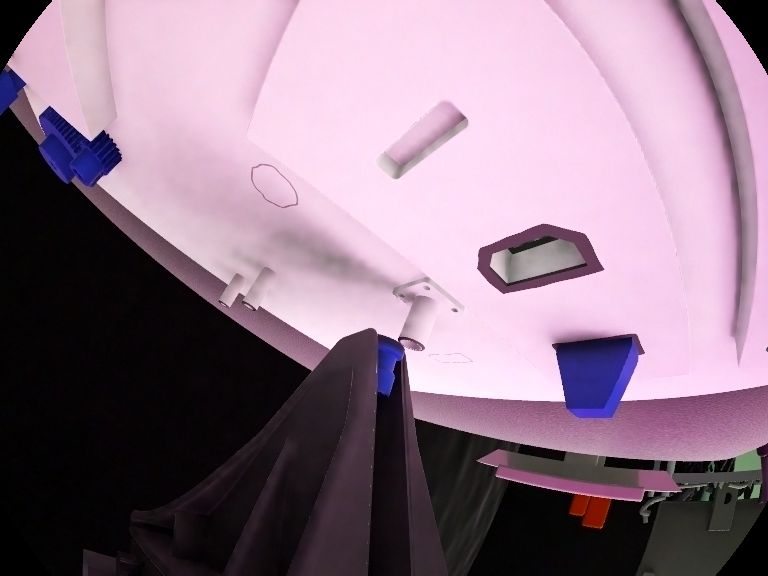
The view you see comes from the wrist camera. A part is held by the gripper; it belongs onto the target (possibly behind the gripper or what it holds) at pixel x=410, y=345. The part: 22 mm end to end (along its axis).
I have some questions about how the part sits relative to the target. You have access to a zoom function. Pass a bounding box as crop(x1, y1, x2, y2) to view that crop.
crop(310, 260, 460, 410)
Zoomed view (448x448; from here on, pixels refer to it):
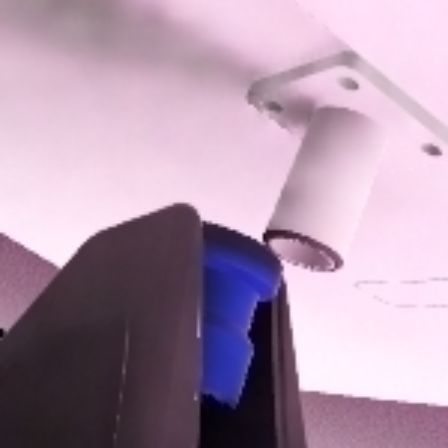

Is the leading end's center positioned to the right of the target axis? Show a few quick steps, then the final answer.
Leading end at [217, 246], target at [300, 254]
Gap along the axis ≈ 2.5 mm
Pushed straight on, it lands at [226, 223]
Its miss has a component of 80.5 px to the left
Scale that way ≈ 10.26 px/mm
Offset = 80.5 / 10.26 = 7.8 mm
Answer: No

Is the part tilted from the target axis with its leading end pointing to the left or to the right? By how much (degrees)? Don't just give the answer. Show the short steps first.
Leading end at [217, 246]
10 mm back along its center line: [185, 342]
If it were straight, that would be at [176, 339]
The difference has a component of 9.8 px to the right
At about 10.73 px/mm, that's 9.8 / 10.73 = 0.9 mm
Its rear end leans asin(0.9 / 10) = 5° that way, so its leading end points to the left
Answer: 5° left

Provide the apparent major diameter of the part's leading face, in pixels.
142

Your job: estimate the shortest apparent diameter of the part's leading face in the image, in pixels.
42

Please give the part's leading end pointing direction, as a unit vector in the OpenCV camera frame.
[0.29, -0.84, 0.46]

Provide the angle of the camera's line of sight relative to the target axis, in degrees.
72
